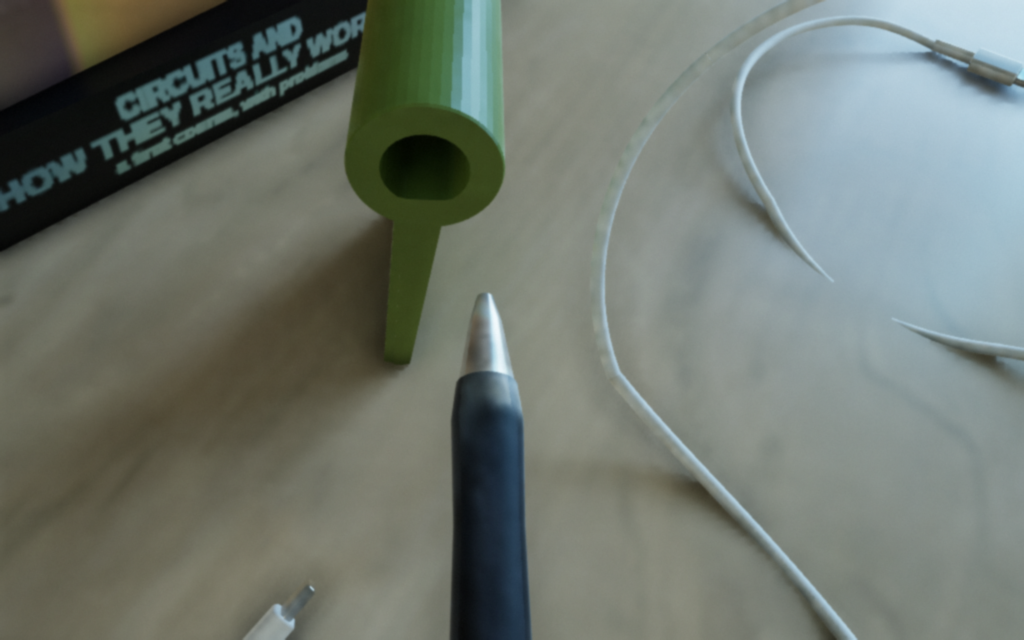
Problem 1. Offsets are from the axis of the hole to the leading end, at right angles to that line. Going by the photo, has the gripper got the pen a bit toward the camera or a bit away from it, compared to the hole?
A bit away from the camera, 5.2 mm.

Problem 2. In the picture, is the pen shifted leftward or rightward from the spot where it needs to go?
It's shifted rightward.

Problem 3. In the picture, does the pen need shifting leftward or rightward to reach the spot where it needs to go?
It needs shifting leftward.

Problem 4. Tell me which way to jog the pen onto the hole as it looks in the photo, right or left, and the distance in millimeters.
Left, 10.6 millimeters

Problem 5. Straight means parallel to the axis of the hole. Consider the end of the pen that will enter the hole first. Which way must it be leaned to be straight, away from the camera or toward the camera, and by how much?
Away from the camera, 7°
